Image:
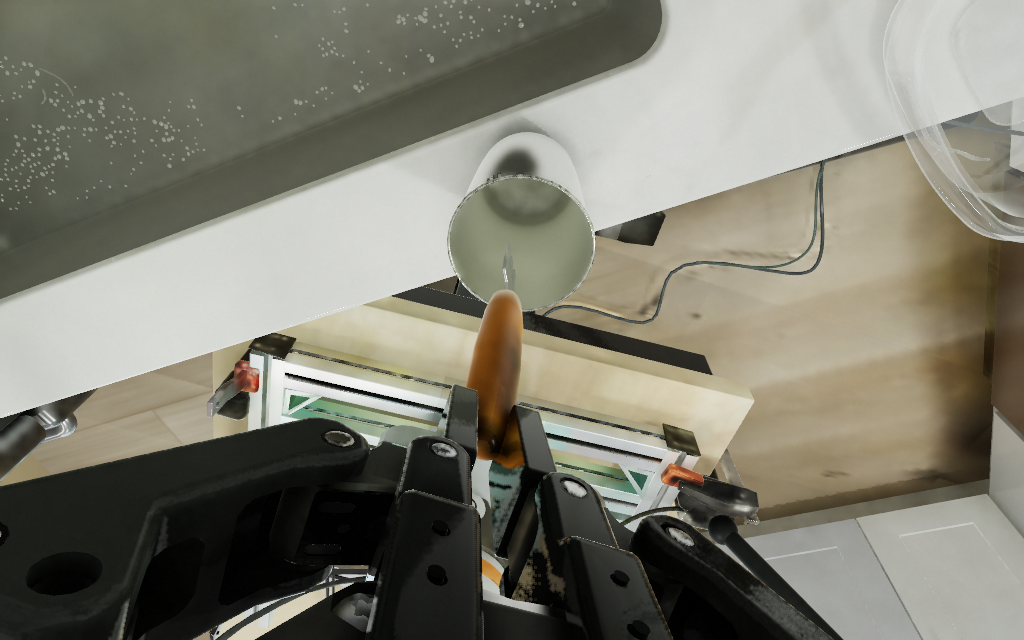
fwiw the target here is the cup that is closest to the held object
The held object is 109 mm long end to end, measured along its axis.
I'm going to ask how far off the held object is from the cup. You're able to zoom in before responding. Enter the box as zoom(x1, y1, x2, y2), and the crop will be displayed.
zoom(310, 90, 640, 420)
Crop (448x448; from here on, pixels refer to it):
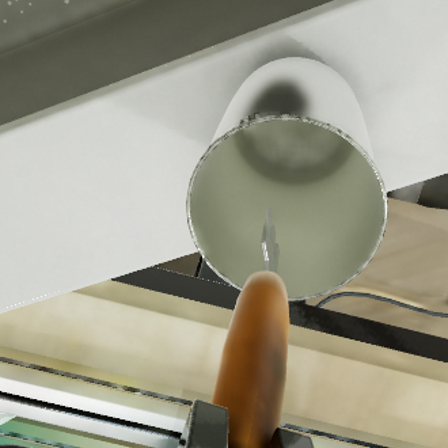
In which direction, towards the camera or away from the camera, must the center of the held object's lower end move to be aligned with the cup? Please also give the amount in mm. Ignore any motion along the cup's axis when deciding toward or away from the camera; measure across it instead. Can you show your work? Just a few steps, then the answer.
Leading end at (273, 229), cup at (286, 214)
Gap along the axis ≈ 22.2 mm
Pushed straight in, it lands at (277, 199)
Its miss has a component of 14.1 px towards the camera
Scale that way ≈ 2.82 px/mm
Offset = 14.1 / 2.82 = 5.0 mm
=> 5.0 mm away
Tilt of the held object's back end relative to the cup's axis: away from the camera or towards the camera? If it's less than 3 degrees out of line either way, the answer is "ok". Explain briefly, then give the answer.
Leading end at (273, 229)
50 mm back along its center line: (259, 315)
If it were straight, that would be at (262, 317)
The difference has a component of 1.3 px towards the camera
At about 3.43 px/mm, that's 1.3 / 3.43 = 0.4 mm
Its back end leans asin(0.4 / 50) = 0° that way
=> ok
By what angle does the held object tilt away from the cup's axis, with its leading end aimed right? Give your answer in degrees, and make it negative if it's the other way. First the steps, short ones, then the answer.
Leading end at (273, 229)
50 mm back along its center line: (259, 315)
If it were straight, that would be at (262, 317)
The difference has a component of 3.4 px left
At about 4.05 px/mm, that's 3.4 / 4.05 = 0.8 mm
Its back end leans asin(0.8 / 50) = 1° that way, so its leading end points right
=> 1
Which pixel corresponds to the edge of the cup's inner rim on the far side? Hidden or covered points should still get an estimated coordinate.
(276, 297)
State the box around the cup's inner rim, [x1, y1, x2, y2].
[190, 121, 383, 297]
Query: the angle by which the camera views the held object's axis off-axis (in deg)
25
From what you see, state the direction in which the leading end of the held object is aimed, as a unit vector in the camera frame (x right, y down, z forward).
[0.07, -0.51, 0.85]
